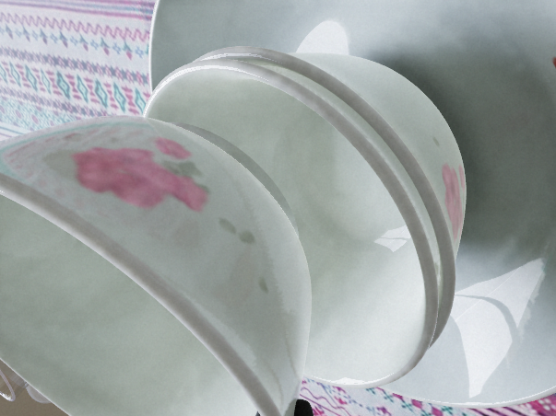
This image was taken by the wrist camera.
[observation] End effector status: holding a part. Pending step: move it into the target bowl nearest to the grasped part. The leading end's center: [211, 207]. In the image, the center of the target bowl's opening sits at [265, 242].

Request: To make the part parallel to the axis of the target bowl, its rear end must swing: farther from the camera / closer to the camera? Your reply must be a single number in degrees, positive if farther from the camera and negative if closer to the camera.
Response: 1
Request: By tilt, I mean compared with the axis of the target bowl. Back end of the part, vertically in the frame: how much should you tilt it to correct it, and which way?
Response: 11°, up
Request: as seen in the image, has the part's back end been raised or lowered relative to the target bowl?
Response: it's been lowered.
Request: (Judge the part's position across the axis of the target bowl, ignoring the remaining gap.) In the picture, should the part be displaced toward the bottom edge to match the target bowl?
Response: Yes
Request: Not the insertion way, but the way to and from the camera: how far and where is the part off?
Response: 6.8 mm too close to the camera
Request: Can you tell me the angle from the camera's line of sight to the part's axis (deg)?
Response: 56°
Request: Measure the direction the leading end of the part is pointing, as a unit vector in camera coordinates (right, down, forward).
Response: [0.50, -0.68, 0.53]
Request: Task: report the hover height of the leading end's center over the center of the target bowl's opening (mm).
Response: 11.3 mm
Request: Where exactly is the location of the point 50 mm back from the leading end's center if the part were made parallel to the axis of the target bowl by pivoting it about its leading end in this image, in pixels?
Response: [61, 316]
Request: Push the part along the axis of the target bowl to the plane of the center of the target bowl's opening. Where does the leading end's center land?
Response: [239, 186]
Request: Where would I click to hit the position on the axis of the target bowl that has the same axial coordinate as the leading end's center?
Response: [239, 264]
